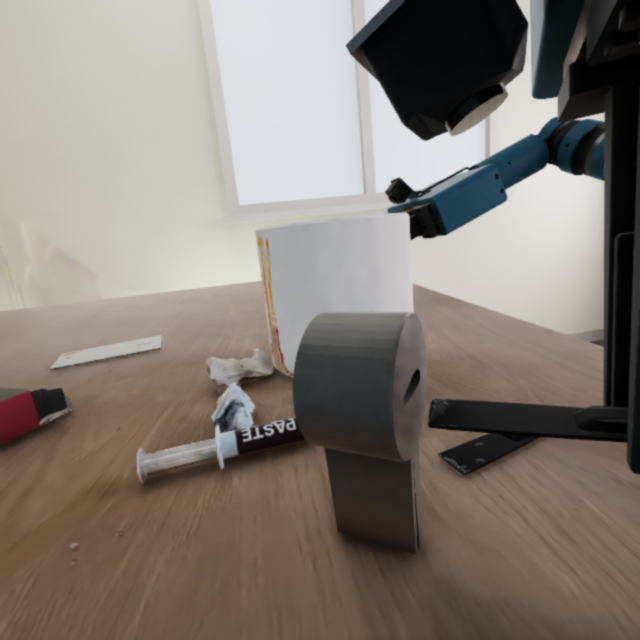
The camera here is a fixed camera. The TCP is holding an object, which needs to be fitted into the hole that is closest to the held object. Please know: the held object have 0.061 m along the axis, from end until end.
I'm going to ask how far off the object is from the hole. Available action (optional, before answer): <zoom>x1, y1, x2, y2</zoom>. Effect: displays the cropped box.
<zoom>290, 260, 640, 610</zoom>
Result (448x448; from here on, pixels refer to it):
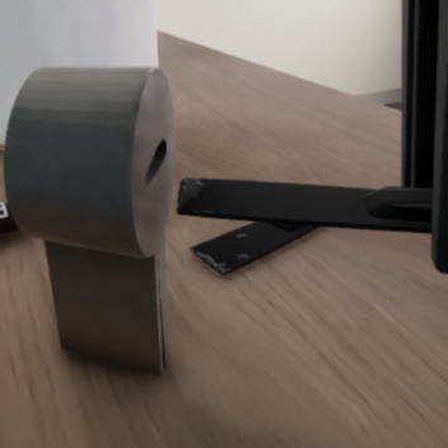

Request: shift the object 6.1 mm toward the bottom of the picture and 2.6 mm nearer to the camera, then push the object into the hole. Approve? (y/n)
No. That move goes the wrong way. Swing the object's back end 3° toward the bottom of the picture, pivoting on its leading end. Move the object 6.1 mm toward the top of the picture and 2.6 mm nearer to the camera. Then slide it straight in.
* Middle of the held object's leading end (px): (175, 193)
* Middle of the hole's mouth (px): (156, 160)
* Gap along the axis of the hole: 3.5 mm
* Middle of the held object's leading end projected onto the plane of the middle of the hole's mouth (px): (158, 191)
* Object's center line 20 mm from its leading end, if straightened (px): (288, 206)
